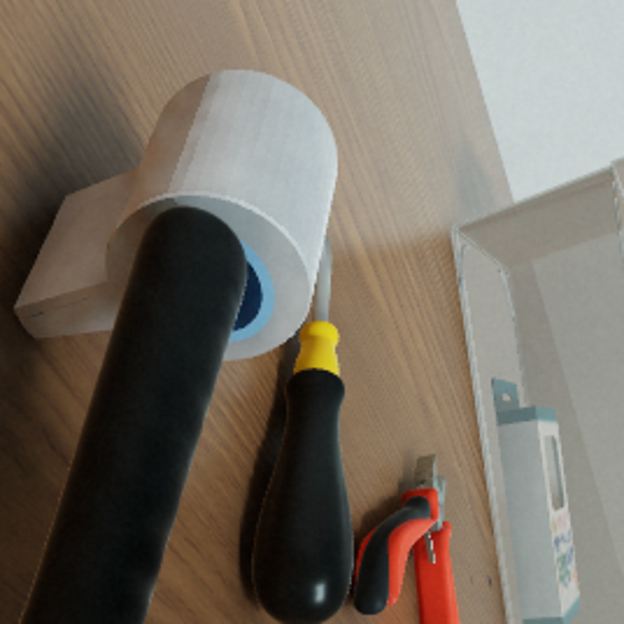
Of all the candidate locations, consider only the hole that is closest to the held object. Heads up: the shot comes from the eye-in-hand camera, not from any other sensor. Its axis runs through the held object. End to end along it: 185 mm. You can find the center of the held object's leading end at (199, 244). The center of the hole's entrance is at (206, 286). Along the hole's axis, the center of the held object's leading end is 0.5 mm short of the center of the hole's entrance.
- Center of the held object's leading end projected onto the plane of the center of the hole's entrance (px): (200, 242)
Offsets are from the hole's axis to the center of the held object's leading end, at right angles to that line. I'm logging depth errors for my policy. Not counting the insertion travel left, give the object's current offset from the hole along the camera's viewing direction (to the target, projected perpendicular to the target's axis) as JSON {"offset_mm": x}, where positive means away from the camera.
{"offset_mm": -8.3}
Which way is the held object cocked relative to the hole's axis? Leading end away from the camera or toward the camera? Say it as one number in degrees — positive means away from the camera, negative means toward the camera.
-1.3
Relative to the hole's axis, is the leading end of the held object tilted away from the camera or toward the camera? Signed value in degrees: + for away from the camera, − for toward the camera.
-1.3
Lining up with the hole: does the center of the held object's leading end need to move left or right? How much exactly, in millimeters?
Right, 3.0 mm
